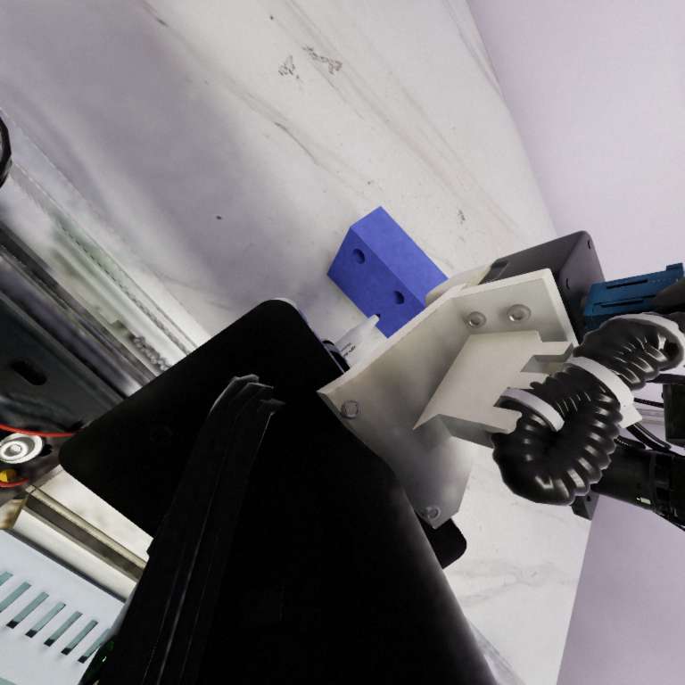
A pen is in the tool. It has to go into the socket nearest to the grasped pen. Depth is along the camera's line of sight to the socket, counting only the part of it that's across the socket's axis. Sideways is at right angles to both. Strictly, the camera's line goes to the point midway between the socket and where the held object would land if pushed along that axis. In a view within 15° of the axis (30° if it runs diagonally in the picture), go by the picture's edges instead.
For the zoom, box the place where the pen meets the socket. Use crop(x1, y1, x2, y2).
crop(330, 270, 430, 370)
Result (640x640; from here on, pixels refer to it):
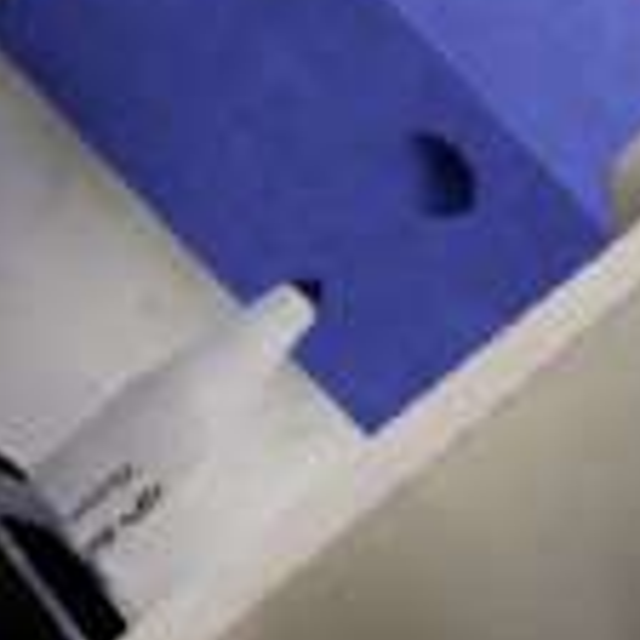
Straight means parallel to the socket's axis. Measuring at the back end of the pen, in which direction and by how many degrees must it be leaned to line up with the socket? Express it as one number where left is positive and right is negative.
-3°
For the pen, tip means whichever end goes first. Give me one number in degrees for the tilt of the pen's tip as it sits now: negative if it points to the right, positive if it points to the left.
-3°
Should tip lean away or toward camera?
away
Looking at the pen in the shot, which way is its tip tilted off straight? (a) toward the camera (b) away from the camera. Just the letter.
a
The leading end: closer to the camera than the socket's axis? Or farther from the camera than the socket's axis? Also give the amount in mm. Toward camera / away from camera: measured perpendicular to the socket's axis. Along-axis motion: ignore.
2.1 mm farther
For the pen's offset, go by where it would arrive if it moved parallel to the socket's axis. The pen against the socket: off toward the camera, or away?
away
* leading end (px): (323, 279)
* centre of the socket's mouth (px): (430, 175)
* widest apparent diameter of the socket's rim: 101 px
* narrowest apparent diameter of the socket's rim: 70 px
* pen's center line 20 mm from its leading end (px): (210, 379)
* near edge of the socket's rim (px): (456, 149)
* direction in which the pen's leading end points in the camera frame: [0.71, -0.63, 0.32]
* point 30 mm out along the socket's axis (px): (290, 315)
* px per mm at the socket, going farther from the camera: 5.5
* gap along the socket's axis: 21.4 mm
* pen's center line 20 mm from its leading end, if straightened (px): (223, 379)
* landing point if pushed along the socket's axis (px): (420, 181)
